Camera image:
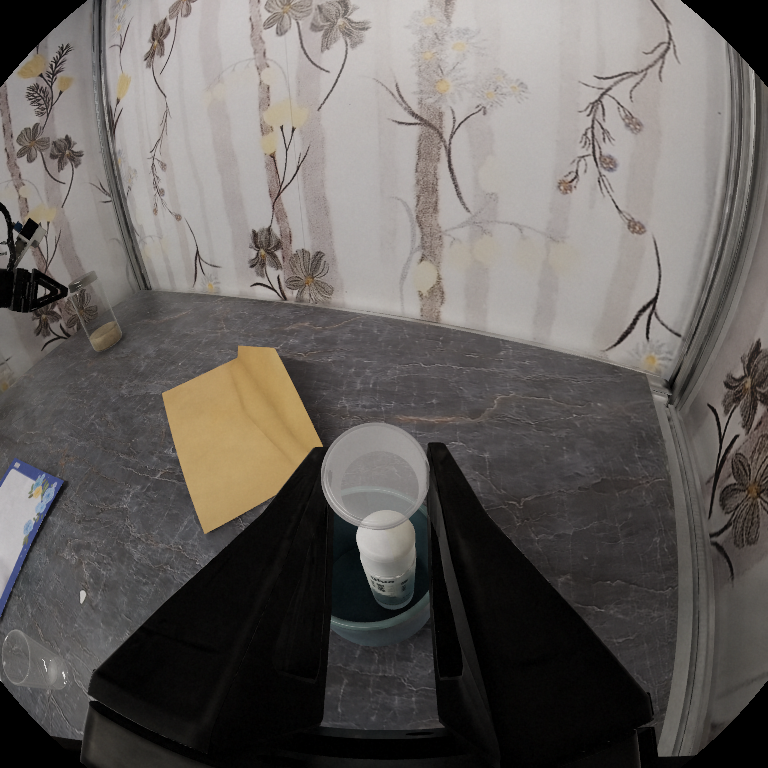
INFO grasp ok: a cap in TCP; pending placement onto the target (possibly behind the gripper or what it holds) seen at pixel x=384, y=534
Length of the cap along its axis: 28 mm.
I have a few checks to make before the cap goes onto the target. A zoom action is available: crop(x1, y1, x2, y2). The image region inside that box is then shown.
crop(260, 330, 530, 600)
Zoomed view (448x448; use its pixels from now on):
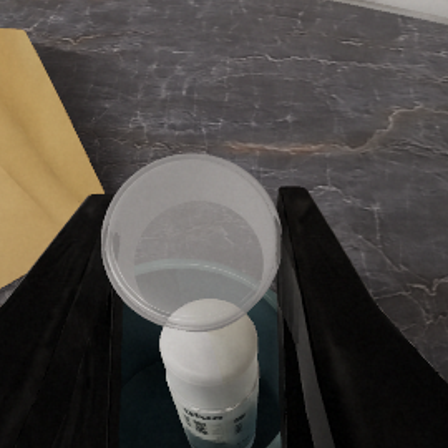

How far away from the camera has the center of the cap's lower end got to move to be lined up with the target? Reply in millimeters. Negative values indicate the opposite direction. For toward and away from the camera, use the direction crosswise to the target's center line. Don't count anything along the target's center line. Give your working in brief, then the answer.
Lower end at [198, 263], target at [206, 338]
Gap along the axis ≈ 31.9 mm
Pushed straight on, it lands at [207, 337]
Its miss has a component of 1.4 px further from the camera
Scale that way ≈ 3.82 px/mm
Offset = 1.4 / 3.82 = 0.4 mm
=> -0.4

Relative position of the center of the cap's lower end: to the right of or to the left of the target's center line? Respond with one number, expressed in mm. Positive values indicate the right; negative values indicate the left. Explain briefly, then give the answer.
Lower end at [198, 263], target at [206, 338]
Gap along the axis ≈ 31.9 mm
Pushed straight on, it lands at [207, 337]
Its miss has a component of 1.1 px to the right
Scale that way ≈ 4.37 px/mm
Offset = 1.1 / 4.37 = 0.3 mm
=> 0.3

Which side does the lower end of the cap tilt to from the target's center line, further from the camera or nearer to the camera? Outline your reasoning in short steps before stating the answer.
Lower end at [198, 263]
20 mm back along its center line: [193, 246]
If it were straight, that would be at [190, 194]
The difference has a component of 44.4 px nearer to the camera
At about 5.14 px/mm, that's 44.4 / 5.14 = 8.6 mm
Its tail end leans asin(8.6 / 20) = 25° that way, so its lower end points further from the camera
=> further
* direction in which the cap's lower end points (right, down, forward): [0.03, 0.43, 0.90]
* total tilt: 26 degrees
